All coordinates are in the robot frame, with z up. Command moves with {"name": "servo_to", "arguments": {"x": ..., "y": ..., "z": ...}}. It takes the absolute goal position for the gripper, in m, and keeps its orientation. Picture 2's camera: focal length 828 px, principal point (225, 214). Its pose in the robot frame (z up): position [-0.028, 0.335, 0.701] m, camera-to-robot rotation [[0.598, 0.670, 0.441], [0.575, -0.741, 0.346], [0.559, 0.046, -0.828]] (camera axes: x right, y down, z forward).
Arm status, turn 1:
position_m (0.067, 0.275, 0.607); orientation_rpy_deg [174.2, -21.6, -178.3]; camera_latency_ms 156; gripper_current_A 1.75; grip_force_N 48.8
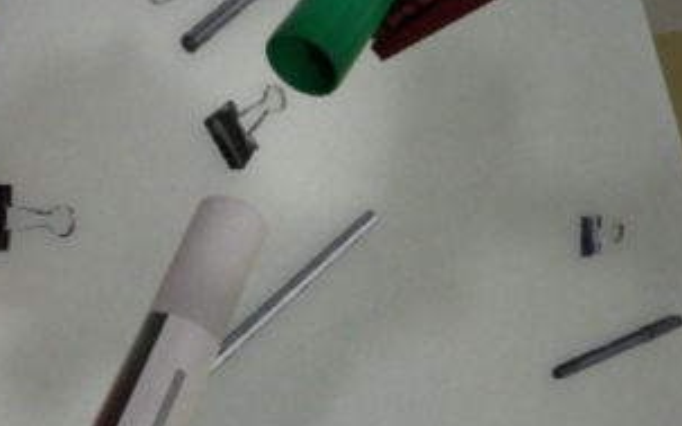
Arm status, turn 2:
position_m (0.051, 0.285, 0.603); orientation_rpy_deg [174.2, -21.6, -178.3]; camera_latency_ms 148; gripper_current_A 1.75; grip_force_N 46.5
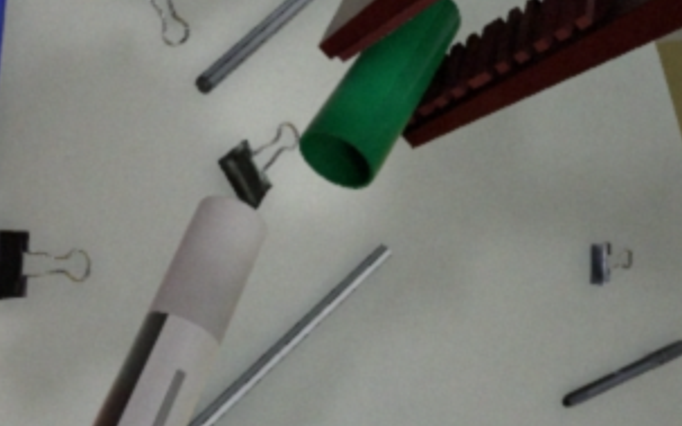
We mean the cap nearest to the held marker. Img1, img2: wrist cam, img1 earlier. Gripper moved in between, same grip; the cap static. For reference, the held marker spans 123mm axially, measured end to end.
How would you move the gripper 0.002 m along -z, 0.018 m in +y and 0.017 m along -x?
{"name": "servo_to", "arguments": {"x": 0.034, "y": 0.303, "z": 0.601}}

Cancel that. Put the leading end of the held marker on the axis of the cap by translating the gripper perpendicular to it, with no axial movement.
{"name": "servo_to", "arguments": {"x": 0.059, "y": 0.286, "z": 0.608}}
